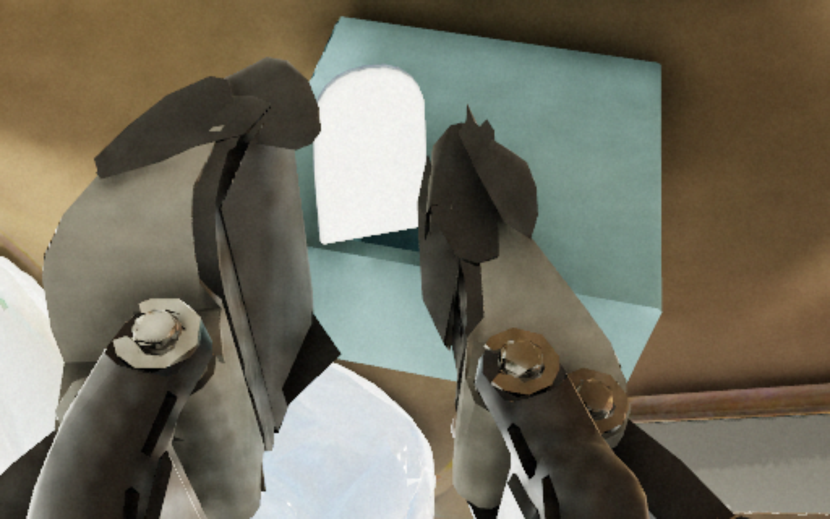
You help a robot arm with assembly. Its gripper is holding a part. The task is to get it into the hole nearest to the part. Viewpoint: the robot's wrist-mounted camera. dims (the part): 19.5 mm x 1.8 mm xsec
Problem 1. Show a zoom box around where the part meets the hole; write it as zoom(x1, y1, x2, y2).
zoom(150, 0, 550, 400)
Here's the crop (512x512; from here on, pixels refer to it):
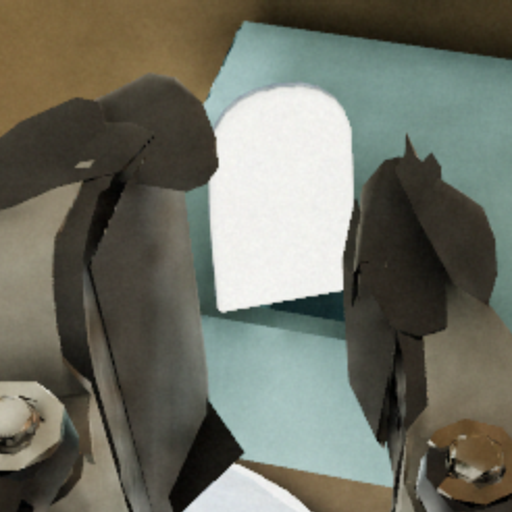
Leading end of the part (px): (284,297)
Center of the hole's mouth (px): (342,301)
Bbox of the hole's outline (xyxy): [253, 269, 430, 335]
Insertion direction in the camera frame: [-0.03, 0.63, 0.78]
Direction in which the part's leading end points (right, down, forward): [-0.03, 0.64, 0.77]
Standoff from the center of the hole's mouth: 1.6 mm
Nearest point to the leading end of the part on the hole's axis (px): (342,294)
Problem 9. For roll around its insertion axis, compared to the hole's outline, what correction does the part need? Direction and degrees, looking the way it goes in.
Clockwise 26°
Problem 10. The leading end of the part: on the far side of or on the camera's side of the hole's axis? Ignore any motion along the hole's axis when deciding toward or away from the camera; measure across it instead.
Camera's side
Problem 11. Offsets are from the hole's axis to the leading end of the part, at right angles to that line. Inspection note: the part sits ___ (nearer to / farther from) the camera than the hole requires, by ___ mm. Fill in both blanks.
Nearer to, 0.7 mm
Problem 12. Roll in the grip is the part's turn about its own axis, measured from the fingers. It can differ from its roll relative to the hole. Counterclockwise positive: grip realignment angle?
-14°
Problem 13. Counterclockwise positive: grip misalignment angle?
+14°
